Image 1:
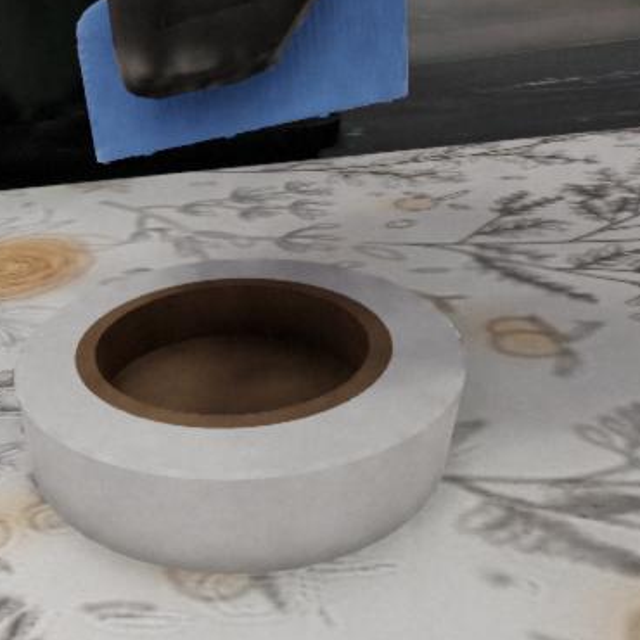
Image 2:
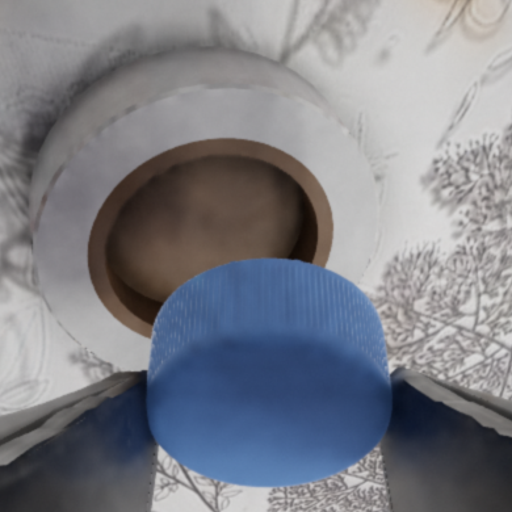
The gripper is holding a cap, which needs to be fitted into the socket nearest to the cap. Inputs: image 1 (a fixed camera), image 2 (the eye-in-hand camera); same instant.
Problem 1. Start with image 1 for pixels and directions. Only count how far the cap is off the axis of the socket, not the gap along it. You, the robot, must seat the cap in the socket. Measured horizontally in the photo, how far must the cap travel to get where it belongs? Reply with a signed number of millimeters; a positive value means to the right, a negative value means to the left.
-2.1 mm
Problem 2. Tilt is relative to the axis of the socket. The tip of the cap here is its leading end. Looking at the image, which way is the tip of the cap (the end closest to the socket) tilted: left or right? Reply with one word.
right
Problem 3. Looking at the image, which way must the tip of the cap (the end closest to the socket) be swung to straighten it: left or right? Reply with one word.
left
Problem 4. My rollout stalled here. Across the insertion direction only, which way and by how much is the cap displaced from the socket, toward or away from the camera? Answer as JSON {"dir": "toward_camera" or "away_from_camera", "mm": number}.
{"dir": "toward_camera", "mm": 2.2}
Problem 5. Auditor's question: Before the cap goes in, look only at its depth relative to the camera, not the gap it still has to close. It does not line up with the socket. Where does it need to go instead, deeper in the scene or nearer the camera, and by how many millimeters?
Deeper in the scene, 2.2 mm
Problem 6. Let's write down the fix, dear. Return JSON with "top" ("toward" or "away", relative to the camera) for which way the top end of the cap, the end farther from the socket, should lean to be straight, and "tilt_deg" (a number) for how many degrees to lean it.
{"top": "toward", "tilt_deg": 13}
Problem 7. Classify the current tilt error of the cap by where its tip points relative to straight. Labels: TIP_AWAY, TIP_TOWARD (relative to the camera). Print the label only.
TIP_TOWARD
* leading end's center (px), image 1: (244, 133)
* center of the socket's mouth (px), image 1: (227, 341)
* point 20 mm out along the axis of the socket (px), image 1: (226, 186)
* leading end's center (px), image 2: (267, 343)
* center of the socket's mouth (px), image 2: (214, 251)
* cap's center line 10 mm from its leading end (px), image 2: (268, 398)
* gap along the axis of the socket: 26.0 mm
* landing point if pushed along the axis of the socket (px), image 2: (228, 241)
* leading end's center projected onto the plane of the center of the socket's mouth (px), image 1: (243, 348)
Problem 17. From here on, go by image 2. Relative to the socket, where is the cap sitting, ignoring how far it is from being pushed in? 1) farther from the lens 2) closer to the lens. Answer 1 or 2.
2
